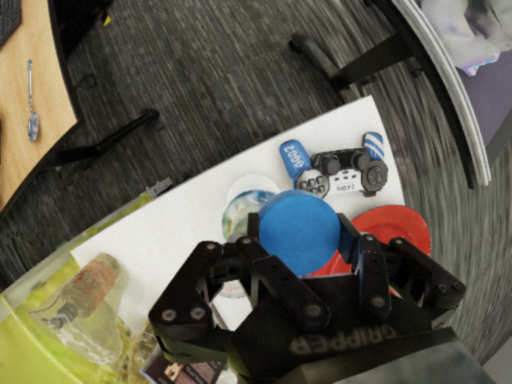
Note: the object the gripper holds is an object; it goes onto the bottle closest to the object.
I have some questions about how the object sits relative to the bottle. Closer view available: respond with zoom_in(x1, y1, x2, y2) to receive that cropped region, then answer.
zoom_in(180, 150, 360, 330)
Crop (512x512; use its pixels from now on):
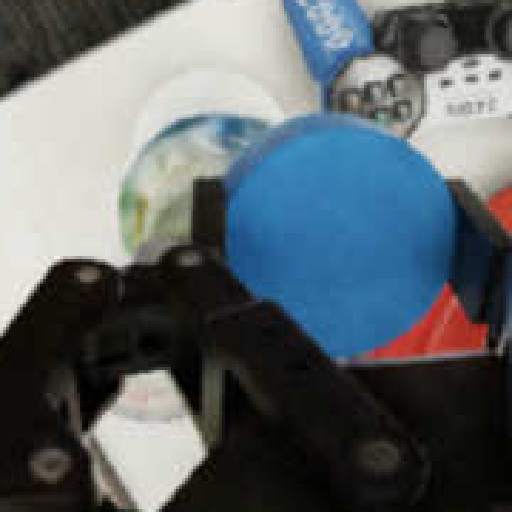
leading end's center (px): [324, 222]
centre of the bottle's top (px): [228, 258]
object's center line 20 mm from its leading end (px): [340, 248]
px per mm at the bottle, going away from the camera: 3.0
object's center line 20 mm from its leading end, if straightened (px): [341, 254]
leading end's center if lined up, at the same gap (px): [232, 281]
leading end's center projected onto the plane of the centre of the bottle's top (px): [314, 202]
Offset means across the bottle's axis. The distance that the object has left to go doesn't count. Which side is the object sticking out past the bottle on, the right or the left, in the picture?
right
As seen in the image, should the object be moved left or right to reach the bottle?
Left
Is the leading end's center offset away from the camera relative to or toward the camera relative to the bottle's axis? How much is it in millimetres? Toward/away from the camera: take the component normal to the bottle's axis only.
toward, 8.3 mm
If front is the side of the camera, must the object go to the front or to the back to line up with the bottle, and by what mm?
To the back, 8.3 mm.
